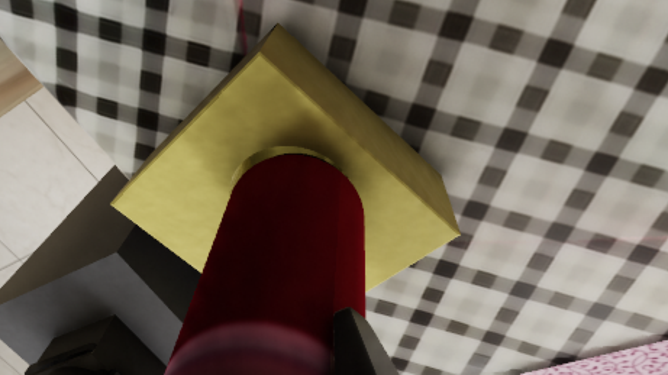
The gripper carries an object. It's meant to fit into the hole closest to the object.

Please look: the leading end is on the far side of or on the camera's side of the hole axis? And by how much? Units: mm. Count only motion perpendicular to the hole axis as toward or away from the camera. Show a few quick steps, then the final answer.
Leading end at (297, 205), hole at (291, 200)
Gap along the axis ≈ 4.4 mm
Pushed straight in, it lands at (298, 197)
Its miss has a component of 4.7 px towards the camera
Scale that way ≈ 2.0 px/mm
Offset = 4.7 / 2.0 = 2.4 mm
Answer: 2.4 mm to the camera's side
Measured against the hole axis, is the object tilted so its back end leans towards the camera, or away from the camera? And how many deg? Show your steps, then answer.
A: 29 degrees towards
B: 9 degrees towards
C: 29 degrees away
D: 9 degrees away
If it were straight, the object would be seen about 42° from end-on
It's seen about 33° from end-on
Its back end leans 42 - 33 = 9° towards the camera, so its leading end points away from the camera
Answer: B
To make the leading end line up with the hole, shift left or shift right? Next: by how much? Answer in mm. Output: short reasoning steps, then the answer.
Leading end at (297, 205), hole at (291, 200)
Gap along the axis ≈ 4.4 mm
Pushed straight in, it lands at (298, 197)
Its miss has a component of 6.3 px right
Scale that way ≈ 2.52 px/mm
Offset = 6.3 / 2.52 = 2.5 mm
Answer: 2.5 mm left
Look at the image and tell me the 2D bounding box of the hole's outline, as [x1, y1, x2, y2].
[229, 146, 356, 249]
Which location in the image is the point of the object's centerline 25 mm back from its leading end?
(289, 249)
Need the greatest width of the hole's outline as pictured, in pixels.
128
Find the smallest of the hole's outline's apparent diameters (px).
101
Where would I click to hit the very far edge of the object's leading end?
(287, 253)
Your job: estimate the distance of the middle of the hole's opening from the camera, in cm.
16.8 cm
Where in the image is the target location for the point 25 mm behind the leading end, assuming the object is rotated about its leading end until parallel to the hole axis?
(287, 258)
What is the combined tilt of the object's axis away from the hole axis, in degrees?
8
